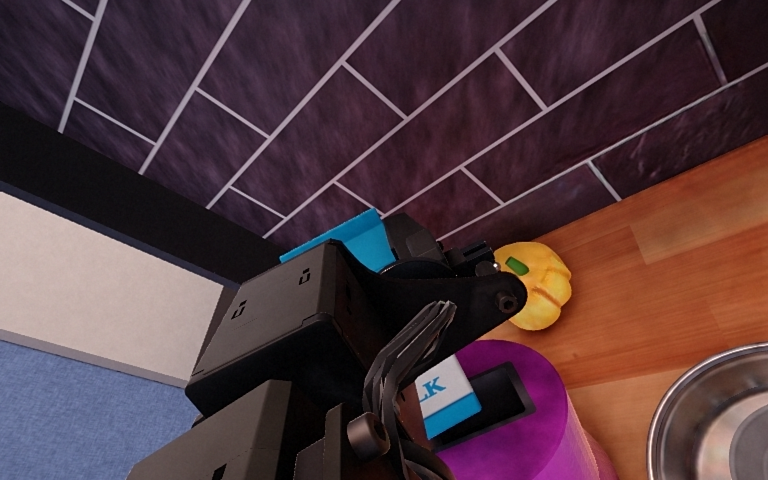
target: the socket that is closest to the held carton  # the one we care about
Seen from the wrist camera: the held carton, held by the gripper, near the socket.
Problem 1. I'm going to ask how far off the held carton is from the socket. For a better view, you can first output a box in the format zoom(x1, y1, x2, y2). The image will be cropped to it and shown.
zoom(180, 80, 580, 480)
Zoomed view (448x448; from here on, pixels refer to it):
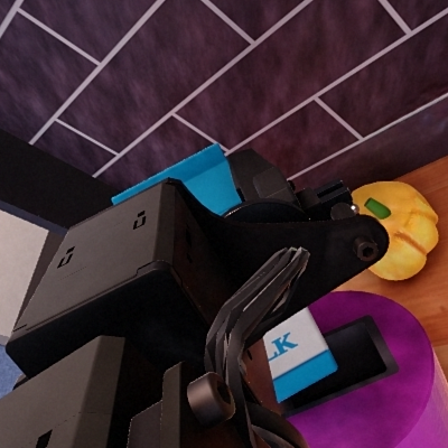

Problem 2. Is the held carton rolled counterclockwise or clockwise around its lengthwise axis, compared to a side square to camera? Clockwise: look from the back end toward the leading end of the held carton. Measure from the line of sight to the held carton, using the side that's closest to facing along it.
clockwise

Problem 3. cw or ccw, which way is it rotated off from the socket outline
ccw

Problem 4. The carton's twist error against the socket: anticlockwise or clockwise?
The twist error is anticlockwise.

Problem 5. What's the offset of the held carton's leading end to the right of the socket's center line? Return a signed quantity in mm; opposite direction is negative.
-17

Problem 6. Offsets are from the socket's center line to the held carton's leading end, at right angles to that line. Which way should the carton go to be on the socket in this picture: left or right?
right

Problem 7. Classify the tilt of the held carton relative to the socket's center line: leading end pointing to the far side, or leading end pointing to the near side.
near side

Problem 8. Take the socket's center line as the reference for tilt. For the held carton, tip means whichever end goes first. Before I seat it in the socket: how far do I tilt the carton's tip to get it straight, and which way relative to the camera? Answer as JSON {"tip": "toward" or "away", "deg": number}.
{"tip": "away", "deg": 10}

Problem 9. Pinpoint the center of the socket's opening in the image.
(322, 365)

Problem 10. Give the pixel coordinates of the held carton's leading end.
(279, 379)

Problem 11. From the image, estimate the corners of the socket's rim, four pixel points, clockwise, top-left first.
(267, 362), (363, 320), (388, 370), (277, 416)

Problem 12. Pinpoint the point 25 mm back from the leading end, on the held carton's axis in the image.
(251, 327)

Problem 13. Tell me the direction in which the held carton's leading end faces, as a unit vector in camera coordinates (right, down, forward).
[0.46, 0.87, 0.18]

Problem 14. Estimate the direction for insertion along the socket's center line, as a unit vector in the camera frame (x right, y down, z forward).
[0.45, 0.82, 0.36]

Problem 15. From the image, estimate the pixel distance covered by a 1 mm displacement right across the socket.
2.5

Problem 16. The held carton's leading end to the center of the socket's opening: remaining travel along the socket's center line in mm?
5 mm

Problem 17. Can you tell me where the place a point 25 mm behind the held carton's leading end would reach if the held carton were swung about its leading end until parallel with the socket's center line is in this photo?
(252, 335)

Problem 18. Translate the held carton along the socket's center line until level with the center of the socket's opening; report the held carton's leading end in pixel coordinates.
(285, 387)
